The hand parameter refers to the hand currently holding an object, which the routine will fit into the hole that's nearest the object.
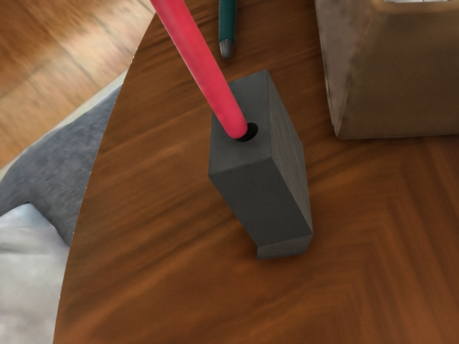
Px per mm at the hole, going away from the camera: 1.6
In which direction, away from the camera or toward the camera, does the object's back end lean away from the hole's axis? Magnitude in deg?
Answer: 0 deg
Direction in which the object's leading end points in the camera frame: [0.39, 0.63, 0.67]
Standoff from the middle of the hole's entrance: 1 mm
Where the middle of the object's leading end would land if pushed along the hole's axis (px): (240, 135)
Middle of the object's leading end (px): (239, 132)
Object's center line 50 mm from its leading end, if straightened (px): (179, 29)
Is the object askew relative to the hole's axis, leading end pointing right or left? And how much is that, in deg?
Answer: Left, 1 deg
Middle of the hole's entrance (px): (246, 132)
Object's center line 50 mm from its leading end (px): (182, 28)
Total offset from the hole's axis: 2 mm
